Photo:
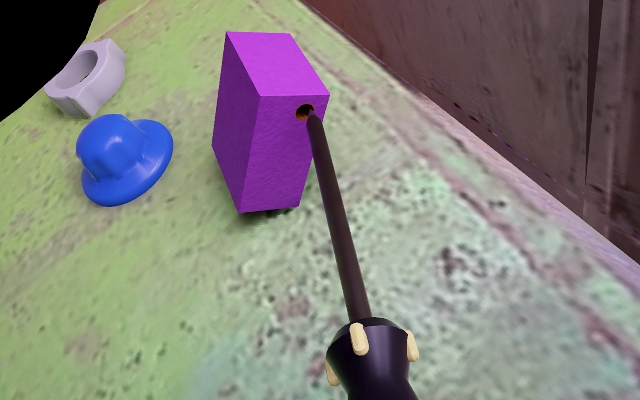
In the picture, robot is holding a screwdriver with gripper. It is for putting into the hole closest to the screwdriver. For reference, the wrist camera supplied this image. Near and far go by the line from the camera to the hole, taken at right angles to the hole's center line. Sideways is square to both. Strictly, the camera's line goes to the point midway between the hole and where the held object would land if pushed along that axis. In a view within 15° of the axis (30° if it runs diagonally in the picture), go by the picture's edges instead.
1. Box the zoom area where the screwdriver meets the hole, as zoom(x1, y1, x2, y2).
zoom(260, 60, 360, 160)
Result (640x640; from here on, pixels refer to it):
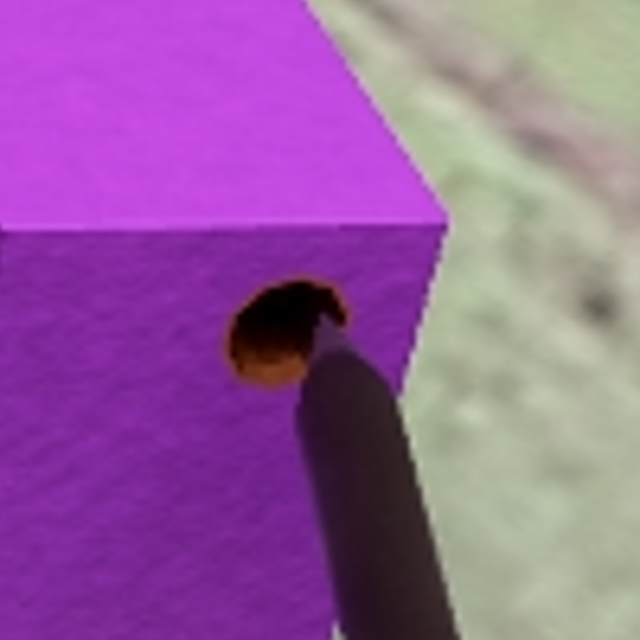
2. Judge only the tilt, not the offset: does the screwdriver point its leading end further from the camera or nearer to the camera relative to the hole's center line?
further
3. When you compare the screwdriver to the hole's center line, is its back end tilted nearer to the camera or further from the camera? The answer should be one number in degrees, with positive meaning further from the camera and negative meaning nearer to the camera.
-8.0
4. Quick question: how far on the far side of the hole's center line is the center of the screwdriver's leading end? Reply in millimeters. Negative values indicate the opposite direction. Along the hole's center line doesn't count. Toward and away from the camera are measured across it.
-4
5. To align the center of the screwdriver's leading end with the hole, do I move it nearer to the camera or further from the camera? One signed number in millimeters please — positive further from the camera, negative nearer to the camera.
4
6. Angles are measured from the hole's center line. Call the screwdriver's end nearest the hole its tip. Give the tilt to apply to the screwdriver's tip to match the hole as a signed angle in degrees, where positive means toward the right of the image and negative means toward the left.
-10.6°
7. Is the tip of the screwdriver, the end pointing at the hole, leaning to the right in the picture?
Yes
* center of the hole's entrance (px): (286,332)
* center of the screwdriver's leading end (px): (321,308)
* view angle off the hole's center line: 42.3°
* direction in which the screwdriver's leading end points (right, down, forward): [-0.15, -0.69, 0.71]
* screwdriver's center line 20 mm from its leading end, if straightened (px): (453,523)
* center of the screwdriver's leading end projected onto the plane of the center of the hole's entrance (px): (298,271)
